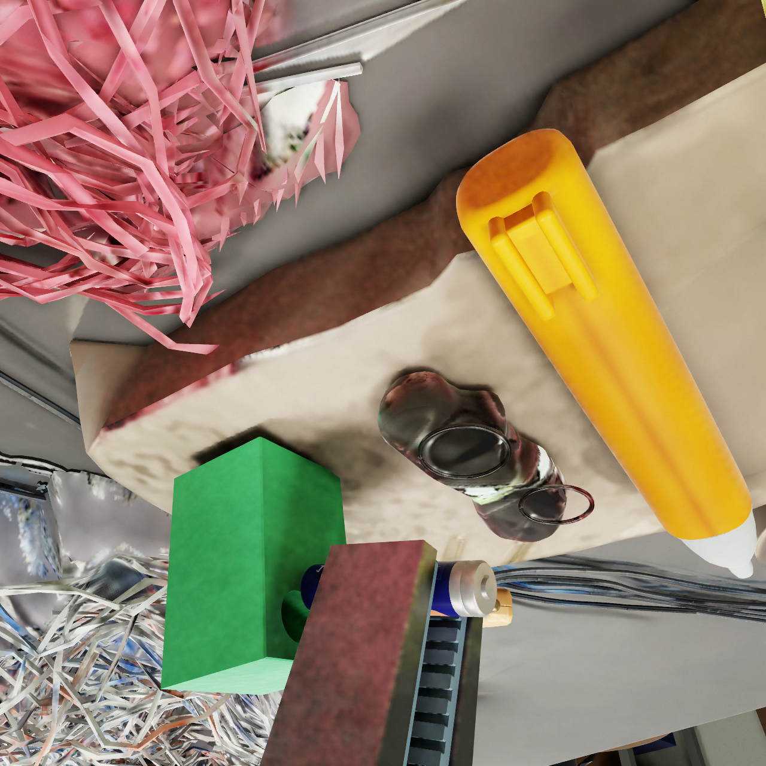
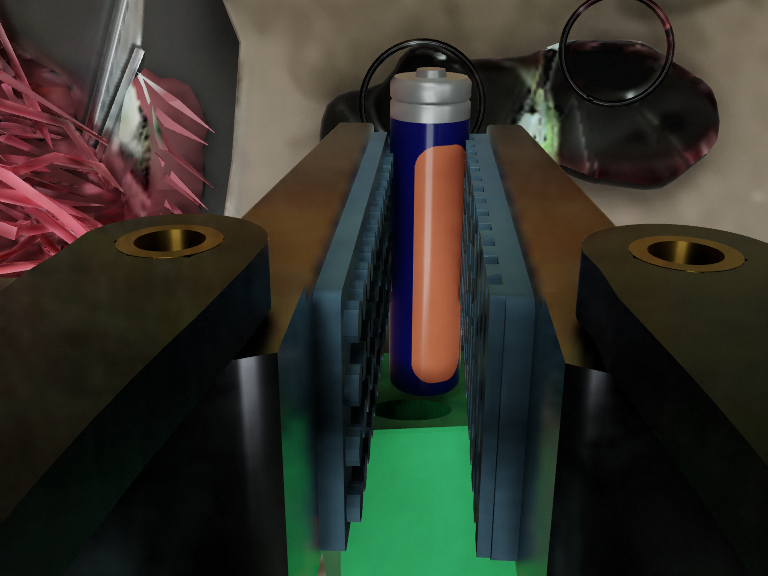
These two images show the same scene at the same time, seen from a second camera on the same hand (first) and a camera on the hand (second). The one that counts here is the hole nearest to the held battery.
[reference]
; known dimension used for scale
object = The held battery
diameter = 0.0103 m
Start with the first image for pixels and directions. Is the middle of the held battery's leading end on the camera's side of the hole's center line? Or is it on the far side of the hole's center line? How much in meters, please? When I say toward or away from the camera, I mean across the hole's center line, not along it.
0.0049 m to the far side
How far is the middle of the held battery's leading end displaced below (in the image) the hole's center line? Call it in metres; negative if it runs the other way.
-0.0047
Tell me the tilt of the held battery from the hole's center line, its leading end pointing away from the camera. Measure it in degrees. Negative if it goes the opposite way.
7
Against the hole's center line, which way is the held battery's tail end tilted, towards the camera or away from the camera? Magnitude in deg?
7° towards
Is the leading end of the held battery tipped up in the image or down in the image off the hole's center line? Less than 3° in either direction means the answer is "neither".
Up
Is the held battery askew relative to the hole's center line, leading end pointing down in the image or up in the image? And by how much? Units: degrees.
14° up
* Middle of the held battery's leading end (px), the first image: [314, 587]
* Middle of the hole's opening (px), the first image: [298, 616]
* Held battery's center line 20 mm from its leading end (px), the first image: [385, 588]
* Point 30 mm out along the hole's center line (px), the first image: [412, 579]
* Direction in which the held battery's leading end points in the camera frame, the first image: [-0.80, 0.18, 0.56]
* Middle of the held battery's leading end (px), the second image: [424, 381]
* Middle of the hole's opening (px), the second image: [410, 409]
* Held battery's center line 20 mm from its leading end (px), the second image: [427, 251]
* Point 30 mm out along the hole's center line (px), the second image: [410, 191]
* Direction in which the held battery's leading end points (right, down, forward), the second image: [0.00, 0.93, 0.37]
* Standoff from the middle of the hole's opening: 0.0025 m
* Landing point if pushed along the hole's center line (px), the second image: [424, 398]
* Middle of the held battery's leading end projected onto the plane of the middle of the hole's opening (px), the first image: [306, 590]
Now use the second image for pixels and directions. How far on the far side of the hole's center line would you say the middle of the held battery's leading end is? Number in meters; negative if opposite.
0.0066
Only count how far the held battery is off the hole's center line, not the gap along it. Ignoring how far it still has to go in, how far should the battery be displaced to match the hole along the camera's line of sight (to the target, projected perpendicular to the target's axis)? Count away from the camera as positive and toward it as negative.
-6.6 mm
